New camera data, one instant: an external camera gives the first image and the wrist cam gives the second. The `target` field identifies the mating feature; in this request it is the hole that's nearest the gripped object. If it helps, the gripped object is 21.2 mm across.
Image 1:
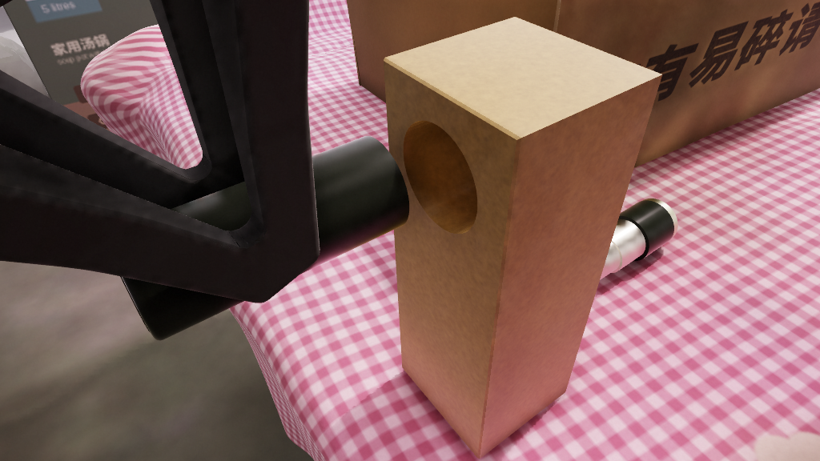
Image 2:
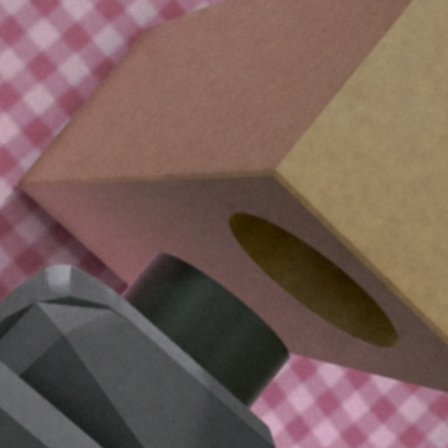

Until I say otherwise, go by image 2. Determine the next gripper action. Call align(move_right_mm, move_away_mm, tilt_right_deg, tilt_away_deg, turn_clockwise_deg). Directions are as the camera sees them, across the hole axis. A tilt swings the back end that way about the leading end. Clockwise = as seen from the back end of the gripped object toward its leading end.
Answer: align(6.7, 2.1, 0, 0, 0)
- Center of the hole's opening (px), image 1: (437, 179)
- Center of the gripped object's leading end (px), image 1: (381, 182)
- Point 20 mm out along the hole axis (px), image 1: (359, 214)
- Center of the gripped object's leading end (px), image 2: (221, 306)
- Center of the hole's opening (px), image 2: (311, 280)
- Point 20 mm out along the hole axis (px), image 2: (212, 403)
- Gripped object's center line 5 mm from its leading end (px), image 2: (196, 337)
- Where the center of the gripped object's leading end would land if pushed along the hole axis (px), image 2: (271, 244)
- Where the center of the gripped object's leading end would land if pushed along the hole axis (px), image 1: (418, 166)
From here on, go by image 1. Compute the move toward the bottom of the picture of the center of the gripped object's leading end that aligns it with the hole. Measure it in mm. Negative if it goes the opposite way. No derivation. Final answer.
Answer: 4
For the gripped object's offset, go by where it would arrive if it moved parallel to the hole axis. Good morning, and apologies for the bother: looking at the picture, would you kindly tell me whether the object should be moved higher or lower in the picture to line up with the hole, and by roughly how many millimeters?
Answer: Lower, by 4 mm
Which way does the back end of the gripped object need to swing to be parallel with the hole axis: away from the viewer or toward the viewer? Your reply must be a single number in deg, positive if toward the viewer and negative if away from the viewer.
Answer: 0
